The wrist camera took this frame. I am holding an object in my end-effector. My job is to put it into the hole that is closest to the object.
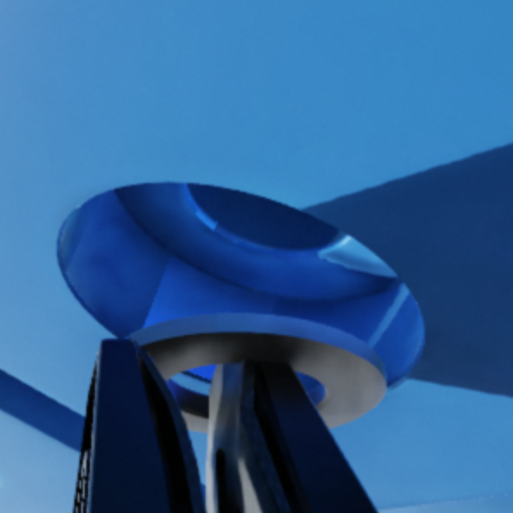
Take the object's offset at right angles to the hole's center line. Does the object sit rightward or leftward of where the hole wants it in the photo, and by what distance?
Rightward, 3.4 mm
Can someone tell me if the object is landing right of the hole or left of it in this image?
It's landing right of it.
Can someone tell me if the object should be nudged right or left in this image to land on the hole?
It should be nudged left.
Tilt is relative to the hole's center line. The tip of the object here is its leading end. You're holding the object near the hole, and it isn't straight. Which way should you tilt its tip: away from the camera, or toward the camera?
away
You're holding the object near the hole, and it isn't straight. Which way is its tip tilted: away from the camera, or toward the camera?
toward
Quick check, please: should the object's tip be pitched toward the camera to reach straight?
No
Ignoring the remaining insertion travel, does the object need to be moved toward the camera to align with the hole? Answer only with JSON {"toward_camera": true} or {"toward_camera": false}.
{"toward_camera": true}
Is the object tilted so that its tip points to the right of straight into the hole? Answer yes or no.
no
